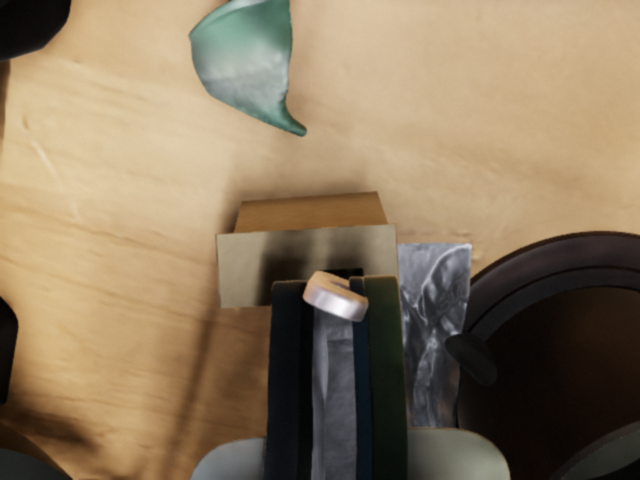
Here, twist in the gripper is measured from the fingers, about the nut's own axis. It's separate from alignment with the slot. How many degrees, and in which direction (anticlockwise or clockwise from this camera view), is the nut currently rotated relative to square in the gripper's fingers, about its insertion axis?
25°, clockwise
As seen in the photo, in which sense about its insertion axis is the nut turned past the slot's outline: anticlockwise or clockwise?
clockwise
